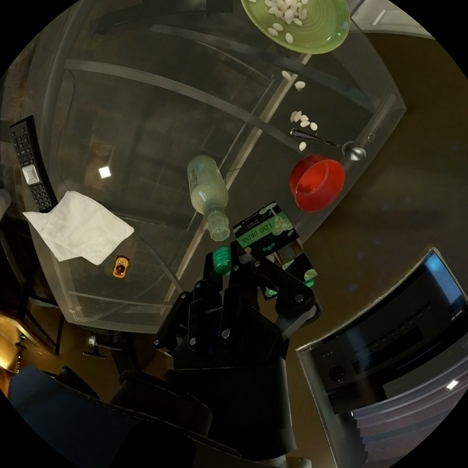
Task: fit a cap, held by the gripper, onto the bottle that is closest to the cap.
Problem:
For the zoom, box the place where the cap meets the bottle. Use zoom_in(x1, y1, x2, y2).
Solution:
zoom_in(170, 200, 270, 300)
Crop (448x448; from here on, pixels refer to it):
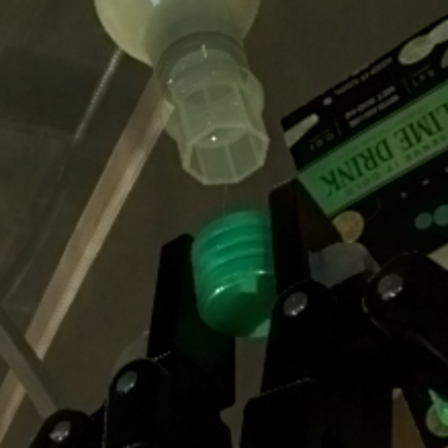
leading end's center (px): [247, 245]
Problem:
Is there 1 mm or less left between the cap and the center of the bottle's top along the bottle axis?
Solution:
no
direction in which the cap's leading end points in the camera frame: [-0.15, -0.71, 0.68]
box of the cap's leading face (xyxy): [190, 208, 302, 278]
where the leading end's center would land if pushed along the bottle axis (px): [233, 197]
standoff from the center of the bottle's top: 14.8 mm
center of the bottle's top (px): [226, 154]
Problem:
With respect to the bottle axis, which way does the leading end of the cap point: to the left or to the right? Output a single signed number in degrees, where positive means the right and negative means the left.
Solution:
6
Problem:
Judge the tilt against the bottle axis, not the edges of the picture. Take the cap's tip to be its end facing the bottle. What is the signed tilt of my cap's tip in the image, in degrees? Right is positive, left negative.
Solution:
6°
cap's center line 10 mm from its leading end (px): [252, 280]
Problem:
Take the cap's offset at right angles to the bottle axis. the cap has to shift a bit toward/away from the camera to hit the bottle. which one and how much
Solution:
toward, 14.9 mm
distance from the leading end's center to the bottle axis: 14.9 mm
